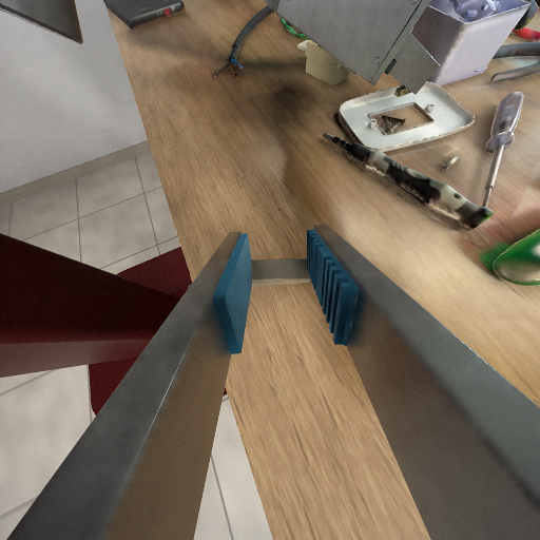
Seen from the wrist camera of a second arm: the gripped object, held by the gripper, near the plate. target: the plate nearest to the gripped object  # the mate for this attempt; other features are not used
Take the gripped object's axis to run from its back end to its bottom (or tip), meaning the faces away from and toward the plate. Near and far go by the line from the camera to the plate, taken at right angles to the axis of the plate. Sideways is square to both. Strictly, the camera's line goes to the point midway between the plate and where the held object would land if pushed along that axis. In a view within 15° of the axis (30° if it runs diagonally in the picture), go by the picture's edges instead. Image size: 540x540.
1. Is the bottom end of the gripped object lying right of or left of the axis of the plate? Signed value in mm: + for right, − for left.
-8
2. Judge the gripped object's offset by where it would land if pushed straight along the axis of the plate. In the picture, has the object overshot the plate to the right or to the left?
It has overshot to the left.
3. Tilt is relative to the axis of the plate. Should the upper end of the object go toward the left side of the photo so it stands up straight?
No
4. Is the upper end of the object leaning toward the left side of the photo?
Yes
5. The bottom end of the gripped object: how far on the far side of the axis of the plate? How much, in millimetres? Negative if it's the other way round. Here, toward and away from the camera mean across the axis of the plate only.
17
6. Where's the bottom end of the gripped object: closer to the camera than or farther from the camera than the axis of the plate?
Farther
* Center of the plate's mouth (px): [403, 112]
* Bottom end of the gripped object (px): [405, 92]
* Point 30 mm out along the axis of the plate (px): [423, 75]
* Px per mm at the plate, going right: 0.9
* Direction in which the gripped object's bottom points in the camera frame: [0.22, 0.33, 0.92]
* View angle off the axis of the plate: 64 deg
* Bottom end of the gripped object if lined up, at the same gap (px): [408, 102]
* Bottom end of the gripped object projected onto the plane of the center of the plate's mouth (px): [400, 102]
